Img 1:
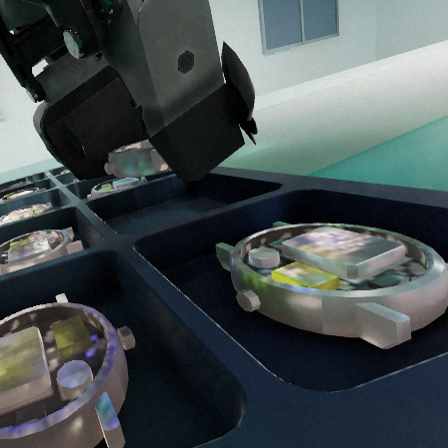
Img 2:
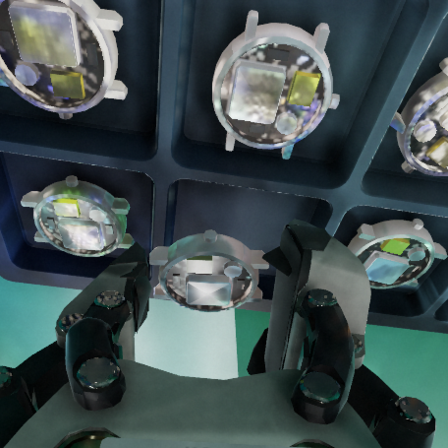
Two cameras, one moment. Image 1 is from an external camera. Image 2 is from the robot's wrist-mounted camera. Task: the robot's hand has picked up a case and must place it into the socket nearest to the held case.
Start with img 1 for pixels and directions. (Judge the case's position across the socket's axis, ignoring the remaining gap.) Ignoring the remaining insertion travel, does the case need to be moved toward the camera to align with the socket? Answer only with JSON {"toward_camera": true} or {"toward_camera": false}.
{"toward_camera": false}

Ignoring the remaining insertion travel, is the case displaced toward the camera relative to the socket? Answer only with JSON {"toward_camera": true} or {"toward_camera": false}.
{"toward_camera": true}

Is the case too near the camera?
Yes
